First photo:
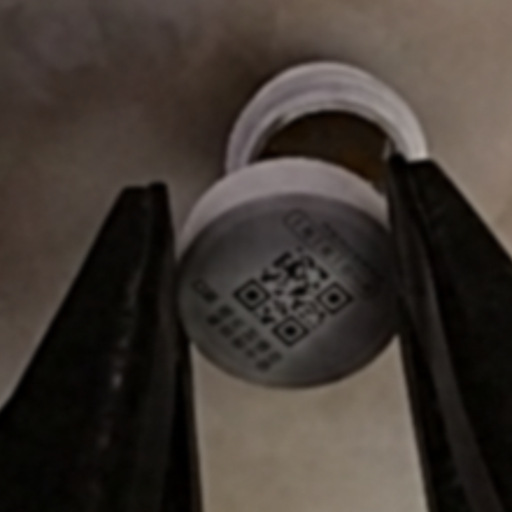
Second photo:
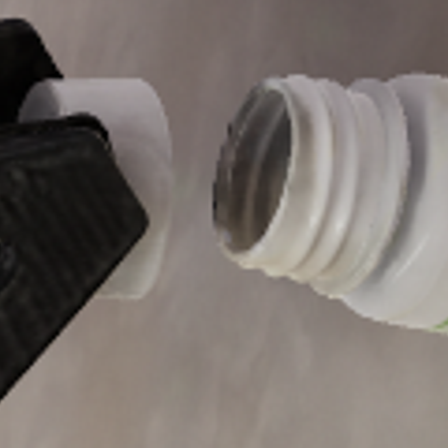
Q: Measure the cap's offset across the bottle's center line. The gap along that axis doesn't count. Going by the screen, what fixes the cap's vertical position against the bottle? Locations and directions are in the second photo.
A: Bring it higher
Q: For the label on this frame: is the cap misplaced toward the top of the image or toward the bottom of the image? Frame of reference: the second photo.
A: Bottom
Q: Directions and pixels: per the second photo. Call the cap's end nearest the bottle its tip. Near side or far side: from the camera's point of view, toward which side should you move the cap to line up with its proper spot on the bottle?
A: Near side
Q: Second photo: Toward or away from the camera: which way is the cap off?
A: Away from the camera
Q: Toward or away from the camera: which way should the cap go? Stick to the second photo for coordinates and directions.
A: Toward the camera
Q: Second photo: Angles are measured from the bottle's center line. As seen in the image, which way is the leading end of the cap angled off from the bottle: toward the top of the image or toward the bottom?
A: top
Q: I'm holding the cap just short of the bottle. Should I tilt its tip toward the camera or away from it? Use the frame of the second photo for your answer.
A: Away from the camera.
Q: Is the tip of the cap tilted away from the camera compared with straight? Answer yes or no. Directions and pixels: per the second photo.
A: no
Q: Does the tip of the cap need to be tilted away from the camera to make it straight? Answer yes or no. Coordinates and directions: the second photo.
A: yes
